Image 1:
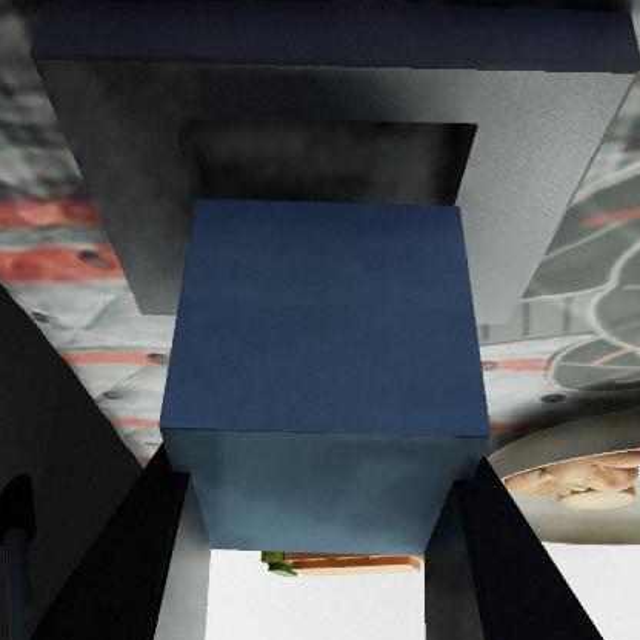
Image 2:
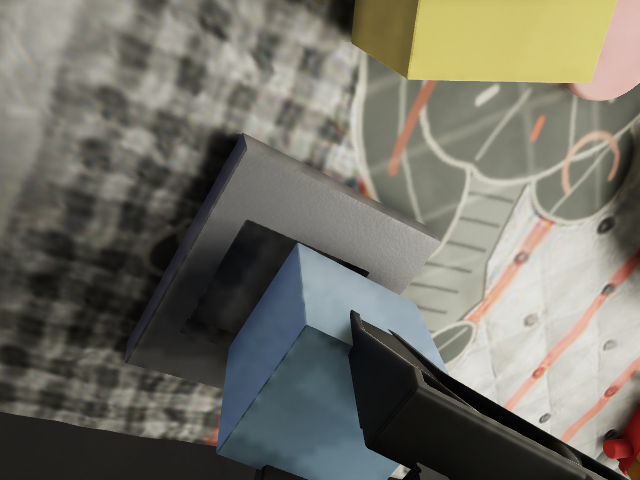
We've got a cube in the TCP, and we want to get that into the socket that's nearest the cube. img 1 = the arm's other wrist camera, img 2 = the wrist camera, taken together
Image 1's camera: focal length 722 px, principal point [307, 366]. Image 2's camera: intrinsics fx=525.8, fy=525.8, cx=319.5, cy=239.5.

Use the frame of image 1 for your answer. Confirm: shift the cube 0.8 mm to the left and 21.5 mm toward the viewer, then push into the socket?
No. Tilt the cube's rear end 10° away from the viewer, pivoting on its leading end. Then make that move, and guide it straight in.

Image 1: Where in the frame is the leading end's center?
[323, 289]

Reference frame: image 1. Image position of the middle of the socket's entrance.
[322, 214]

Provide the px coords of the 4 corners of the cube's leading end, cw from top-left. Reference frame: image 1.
[195, 197], [460, 204], [422, 360], [218, 354]

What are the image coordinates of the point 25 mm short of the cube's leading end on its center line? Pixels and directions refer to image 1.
[322, 369]

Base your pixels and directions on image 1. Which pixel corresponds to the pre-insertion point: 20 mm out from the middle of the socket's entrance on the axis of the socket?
[320, 288]

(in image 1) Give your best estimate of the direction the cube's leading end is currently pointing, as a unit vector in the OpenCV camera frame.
[0.03, -0.82, 0.57]

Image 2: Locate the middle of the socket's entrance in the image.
[276, 301]

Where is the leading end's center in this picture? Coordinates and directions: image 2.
[322, 325]

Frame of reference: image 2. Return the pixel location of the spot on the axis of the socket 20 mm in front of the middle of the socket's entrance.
[283, 331]

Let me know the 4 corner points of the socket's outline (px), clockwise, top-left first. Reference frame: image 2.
[246, 218], [370, 272], [300, 369], [179, 332]

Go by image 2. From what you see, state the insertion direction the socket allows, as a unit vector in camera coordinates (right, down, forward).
[-0.22, -0.49, 0.84]

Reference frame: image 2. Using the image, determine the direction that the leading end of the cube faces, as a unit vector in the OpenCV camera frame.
[-0.08, -0.42, 0.91]

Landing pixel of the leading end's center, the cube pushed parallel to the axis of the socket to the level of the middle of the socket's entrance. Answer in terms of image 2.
[318, 315]

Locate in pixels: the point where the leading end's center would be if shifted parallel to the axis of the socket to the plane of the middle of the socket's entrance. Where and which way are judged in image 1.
[324, 265]

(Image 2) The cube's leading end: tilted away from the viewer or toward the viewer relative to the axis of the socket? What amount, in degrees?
7° away
